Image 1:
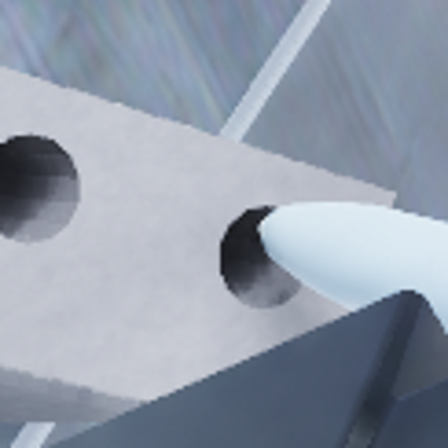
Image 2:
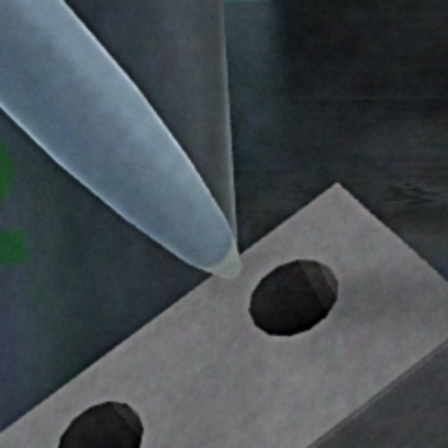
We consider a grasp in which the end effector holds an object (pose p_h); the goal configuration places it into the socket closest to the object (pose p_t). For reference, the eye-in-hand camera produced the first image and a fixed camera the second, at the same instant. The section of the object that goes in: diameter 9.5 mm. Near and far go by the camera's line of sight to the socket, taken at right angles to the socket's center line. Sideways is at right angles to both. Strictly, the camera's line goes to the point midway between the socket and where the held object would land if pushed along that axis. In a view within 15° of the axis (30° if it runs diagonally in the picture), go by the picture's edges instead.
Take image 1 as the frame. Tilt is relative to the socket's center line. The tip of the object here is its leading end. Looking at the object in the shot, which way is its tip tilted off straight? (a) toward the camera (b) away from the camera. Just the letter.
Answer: b
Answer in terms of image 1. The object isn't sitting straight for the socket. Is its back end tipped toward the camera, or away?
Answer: Toward
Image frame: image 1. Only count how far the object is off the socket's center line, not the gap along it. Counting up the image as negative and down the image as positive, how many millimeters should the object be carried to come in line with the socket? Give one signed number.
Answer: +3.1 mm
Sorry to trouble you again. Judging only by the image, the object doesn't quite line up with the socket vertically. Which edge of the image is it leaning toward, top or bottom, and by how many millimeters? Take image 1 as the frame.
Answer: Top, 3.1 mm
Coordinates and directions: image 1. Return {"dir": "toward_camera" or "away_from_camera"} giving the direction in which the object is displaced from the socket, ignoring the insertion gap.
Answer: {"dir": "toward_camera"}
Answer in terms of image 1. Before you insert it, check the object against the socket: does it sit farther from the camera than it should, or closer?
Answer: Closer
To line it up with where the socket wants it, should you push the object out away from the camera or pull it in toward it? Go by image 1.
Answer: Push out
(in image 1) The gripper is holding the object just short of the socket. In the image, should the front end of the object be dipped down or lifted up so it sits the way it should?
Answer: down
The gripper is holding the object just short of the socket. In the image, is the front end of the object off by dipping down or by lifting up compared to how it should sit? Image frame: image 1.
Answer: up
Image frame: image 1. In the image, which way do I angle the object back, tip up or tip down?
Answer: Tip down
